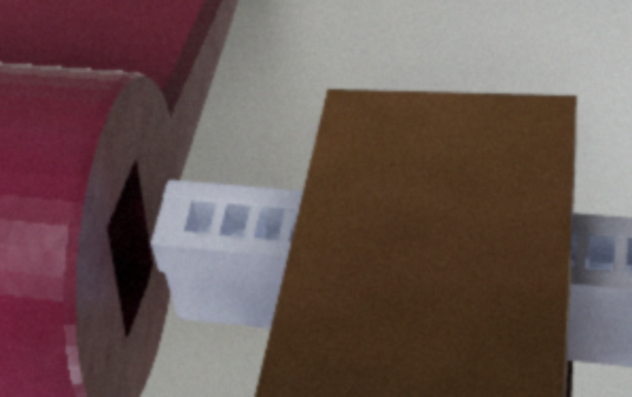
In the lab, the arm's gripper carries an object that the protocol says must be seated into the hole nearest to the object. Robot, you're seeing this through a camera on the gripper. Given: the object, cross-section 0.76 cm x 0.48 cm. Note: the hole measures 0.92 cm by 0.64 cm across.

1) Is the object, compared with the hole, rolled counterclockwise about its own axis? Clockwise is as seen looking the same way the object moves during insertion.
Yes

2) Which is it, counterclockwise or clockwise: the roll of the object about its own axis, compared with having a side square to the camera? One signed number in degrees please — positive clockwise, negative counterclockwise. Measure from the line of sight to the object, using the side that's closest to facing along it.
+35.0

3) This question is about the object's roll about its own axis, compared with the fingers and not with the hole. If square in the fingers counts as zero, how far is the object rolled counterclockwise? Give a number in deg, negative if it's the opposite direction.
+10.4

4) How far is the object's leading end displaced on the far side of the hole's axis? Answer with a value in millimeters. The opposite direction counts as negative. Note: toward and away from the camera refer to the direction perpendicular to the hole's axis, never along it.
-1.8

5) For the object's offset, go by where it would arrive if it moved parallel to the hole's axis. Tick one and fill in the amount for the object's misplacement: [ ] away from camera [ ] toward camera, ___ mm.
Toward camera, 1.8 mm
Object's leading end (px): (168, 249)
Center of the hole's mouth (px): (131, 248)
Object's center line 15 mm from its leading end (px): (424, 273)
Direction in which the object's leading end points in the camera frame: [-0.94, -0.06, 0.33]
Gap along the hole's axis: 2.8 mm
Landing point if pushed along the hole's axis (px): (123, 244)
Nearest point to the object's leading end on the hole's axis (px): (176, 253)
